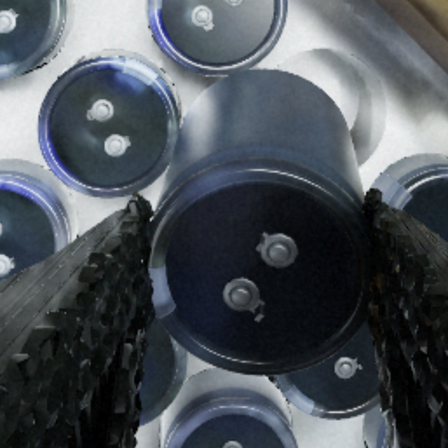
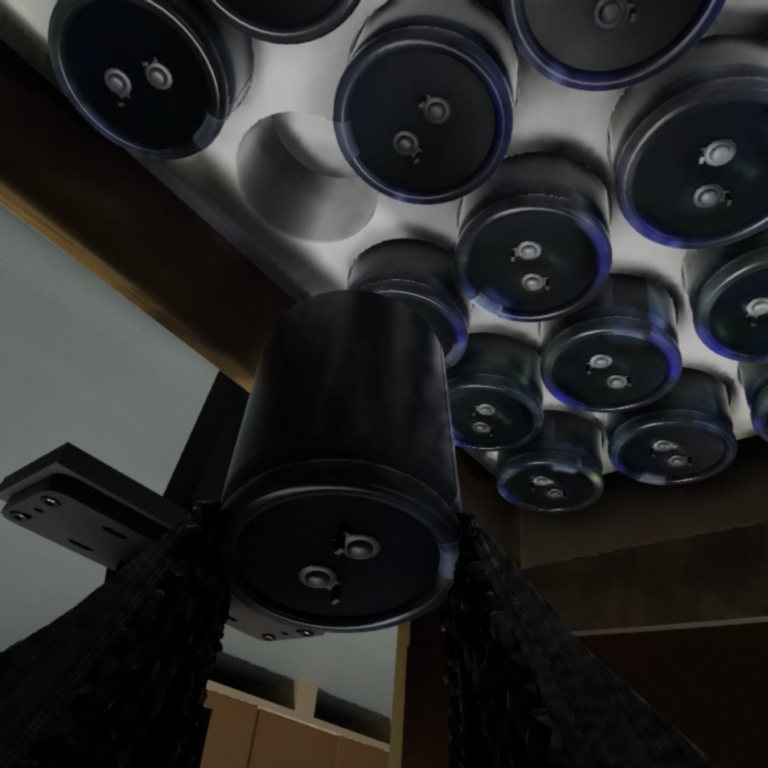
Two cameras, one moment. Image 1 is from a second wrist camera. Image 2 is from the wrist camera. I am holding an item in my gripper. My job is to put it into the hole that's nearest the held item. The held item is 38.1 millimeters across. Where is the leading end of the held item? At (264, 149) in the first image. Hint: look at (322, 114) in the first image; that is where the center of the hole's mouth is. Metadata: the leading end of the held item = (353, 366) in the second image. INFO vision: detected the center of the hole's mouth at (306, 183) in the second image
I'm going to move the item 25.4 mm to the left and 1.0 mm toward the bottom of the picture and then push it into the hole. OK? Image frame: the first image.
No. That move goes the wrong way. Swing the item's rear end 8° to the right and 13° toward the top of the picture, pivoting on its leading end. Shift the item 25.4 mm to the right and 1.0 mm toward the bottom of the picture. Then push it straight in.

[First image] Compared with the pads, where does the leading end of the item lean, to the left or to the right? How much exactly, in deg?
1° right
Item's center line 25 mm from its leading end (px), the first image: (262, 203)
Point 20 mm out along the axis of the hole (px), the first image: (337, 124)
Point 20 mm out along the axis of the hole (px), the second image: (286, 227)
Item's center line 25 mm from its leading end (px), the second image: (347, 449)
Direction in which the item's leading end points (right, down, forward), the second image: [0.01, -0.62, 0.78]
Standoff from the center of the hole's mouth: 59.9 mm
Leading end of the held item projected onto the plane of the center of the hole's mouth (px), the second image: (397, 201)
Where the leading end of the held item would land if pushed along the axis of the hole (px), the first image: (237, 112)
